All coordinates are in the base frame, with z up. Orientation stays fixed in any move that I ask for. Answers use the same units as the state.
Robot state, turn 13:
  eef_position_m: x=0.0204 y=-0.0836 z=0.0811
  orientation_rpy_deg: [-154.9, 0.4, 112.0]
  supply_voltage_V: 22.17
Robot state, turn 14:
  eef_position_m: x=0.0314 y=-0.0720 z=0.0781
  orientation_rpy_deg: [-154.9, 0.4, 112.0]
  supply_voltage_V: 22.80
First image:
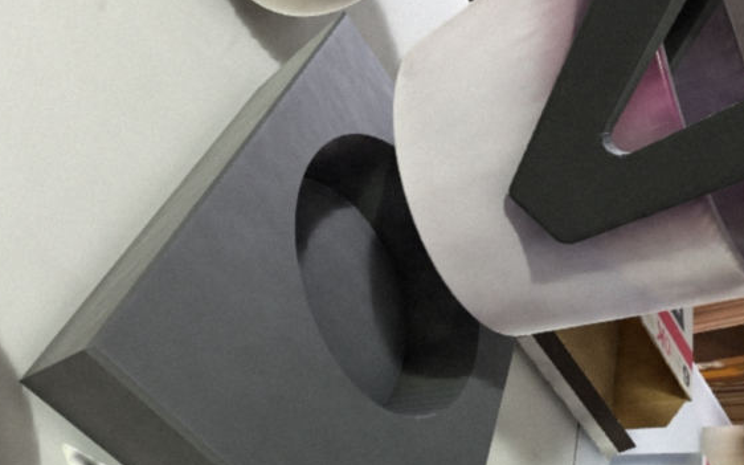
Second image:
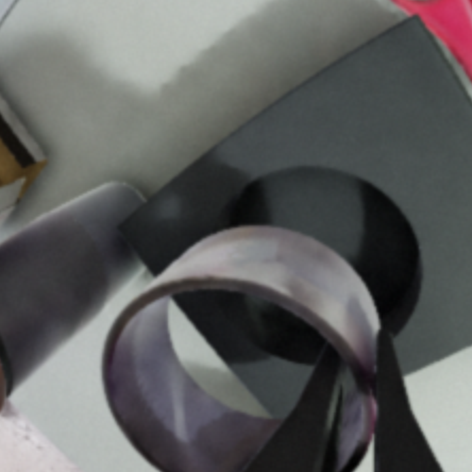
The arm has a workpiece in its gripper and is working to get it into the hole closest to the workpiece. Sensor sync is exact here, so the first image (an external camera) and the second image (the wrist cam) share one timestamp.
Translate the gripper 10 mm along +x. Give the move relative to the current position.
x=0.0100 y=0.0000 z=0.0000
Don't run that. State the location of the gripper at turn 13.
x=0.0204 y=-0.0836 z=0.0811
